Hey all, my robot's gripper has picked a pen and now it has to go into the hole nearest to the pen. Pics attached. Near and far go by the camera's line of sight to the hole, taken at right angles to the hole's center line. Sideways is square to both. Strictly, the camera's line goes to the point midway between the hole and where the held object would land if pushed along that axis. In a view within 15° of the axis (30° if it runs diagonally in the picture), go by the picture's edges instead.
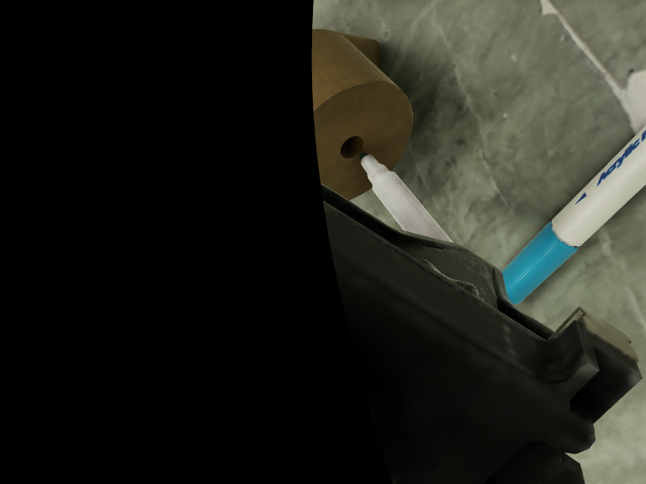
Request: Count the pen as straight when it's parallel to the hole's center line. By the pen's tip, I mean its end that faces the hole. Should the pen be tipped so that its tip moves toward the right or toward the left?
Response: Its tip should move toward the left.
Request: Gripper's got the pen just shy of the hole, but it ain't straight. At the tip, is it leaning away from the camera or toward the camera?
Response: Away
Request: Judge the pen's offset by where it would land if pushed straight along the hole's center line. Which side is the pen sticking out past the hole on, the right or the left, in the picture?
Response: right
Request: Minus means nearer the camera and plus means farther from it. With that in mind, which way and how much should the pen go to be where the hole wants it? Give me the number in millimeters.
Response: -6 mm
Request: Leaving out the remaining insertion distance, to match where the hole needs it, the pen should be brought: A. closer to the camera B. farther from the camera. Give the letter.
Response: A
